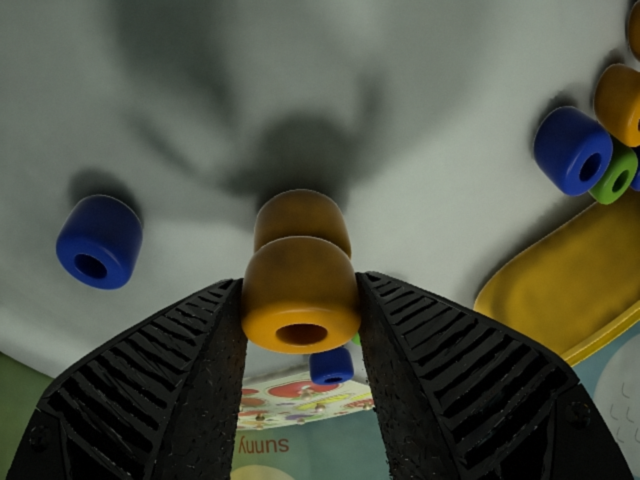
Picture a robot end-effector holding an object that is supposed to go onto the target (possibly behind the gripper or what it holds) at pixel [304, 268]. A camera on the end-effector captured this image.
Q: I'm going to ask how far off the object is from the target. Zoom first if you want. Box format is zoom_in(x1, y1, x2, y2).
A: zoom_in(230, 150, 410, 330)
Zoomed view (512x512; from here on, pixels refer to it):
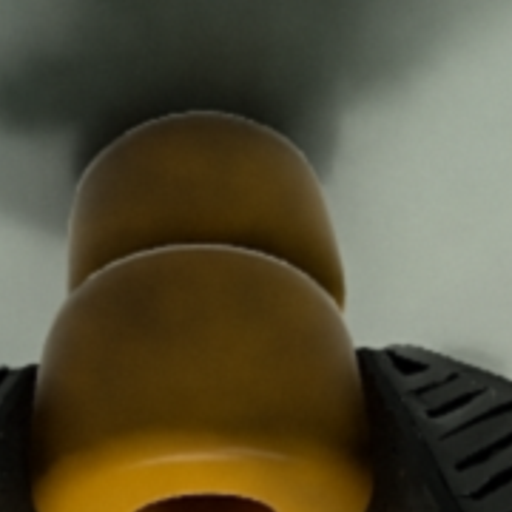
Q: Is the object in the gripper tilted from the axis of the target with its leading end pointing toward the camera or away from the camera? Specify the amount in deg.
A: 0 degrees
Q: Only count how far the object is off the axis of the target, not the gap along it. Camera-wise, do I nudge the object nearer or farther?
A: farther
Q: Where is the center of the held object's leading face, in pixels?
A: [197, 336]
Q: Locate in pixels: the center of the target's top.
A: [211, 336]
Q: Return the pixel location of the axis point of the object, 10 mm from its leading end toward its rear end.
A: [200, 430]
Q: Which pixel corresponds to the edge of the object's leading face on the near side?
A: [185, 234]
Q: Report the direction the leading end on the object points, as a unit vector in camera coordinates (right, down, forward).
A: [-0.07, -0.73, 0.68]
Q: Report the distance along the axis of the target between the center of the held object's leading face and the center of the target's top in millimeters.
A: 2 mm
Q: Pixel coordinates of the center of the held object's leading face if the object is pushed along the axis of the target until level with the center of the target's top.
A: [195, 316]
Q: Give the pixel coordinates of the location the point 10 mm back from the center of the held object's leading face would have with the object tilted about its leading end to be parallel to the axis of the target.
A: [206, 430]
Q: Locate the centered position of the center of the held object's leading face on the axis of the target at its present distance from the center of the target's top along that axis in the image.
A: [213, 356]
